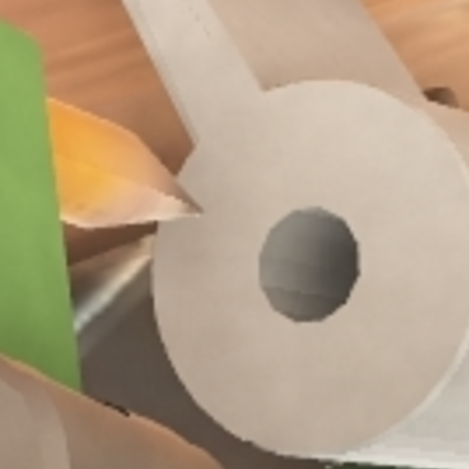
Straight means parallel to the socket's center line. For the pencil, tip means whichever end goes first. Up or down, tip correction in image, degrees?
Up 5°
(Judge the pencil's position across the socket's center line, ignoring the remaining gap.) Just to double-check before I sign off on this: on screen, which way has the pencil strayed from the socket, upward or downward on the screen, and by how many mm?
Upward, 2.2 mm
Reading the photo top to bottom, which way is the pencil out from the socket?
Toward the top
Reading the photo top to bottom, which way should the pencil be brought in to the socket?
Toward the bottom
